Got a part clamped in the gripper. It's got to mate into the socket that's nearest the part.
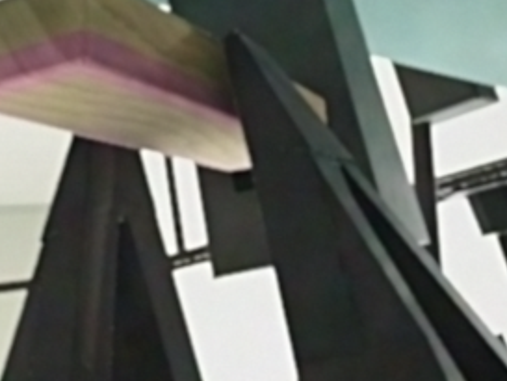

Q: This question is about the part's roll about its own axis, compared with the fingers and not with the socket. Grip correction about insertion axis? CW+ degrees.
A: -7°
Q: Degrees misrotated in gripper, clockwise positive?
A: +7°
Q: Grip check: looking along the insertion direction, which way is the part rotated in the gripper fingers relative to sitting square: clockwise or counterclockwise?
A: Clockwise
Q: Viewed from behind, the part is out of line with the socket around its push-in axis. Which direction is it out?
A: Clockwise
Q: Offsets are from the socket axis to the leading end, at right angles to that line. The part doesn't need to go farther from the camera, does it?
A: Yes, it does.
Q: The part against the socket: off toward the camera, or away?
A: toward the camera
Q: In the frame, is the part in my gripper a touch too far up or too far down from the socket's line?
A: up
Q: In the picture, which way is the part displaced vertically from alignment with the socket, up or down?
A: Up
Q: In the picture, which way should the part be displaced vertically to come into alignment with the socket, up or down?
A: Down
